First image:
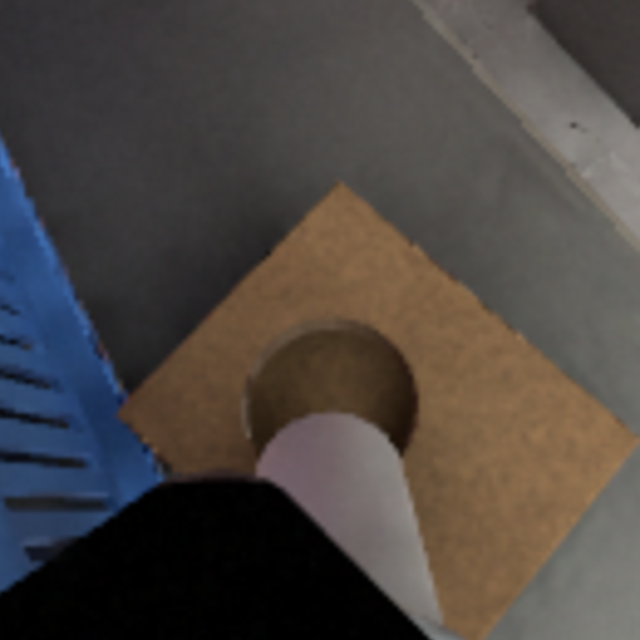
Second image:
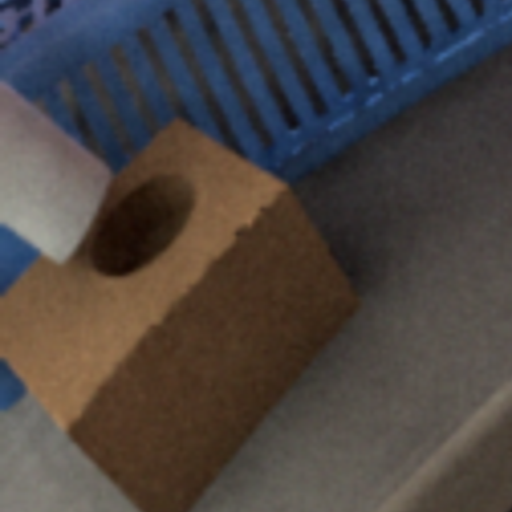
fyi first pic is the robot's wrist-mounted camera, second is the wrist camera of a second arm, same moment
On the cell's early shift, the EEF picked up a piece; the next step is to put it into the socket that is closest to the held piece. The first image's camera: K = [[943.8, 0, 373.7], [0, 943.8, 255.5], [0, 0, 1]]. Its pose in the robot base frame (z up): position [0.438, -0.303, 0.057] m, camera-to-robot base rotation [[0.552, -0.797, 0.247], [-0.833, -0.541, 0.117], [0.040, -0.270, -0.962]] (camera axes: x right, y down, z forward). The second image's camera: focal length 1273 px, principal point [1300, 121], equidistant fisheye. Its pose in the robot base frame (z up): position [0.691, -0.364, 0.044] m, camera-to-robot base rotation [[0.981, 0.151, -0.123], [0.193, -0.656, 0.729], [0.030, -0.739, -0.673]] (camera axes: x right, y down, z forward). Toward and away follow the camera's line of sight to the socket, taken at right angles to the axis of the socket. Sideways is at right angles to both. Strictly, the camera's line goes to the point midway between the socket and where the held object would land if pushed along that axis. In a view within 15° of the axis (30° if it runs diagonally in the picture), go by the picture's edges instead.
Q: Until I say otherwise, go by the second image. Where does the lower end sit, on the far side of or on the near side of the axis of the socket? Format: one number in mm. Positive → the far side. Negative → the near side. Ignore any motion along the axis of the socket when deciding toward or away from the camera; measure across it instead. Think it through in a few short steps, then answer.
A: Lower end at [84, 216], socket at [142, 223]
Gap along the axis ≈ 6.0 mm
Pushed straight in, it lands at [99, 237]
Its miss has a component of 19.2 px to the far side
Scale that way ≈ 2.36 px/mm
Offset = 19.2 / 2.36 = 8.1 mm
Final answer: 8.1
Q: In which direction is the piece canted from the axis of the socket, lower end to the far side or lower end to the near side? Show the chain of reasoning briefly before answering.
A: If it were straight, the piece would be seen about 63° from end-on
It's seen about 79° from end-on
Its rear end leans 79 - 63 = 16° to the far side, so its lower end points to the near side
Final answer: near side
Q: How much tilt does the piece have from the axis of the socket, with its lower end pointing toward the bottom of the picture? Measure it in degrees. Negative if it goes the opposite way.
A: -19
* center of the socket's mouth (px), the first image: [330, 403]
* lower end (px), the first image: [329, 482]
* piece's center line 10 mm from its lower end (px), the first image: [331, 509]
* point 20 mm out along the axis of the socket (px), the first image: [329, 386]
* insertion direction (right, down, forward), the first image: [-0.04, 0.27, 0.96]
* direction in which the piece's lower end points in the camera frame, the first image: [-0.06, -0.14, 0.99]
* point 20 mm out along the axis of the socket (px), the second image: [93, 149]
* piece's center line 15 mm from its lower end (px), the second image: [29, 174]
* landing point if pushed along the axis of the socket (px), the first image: [329, 483]
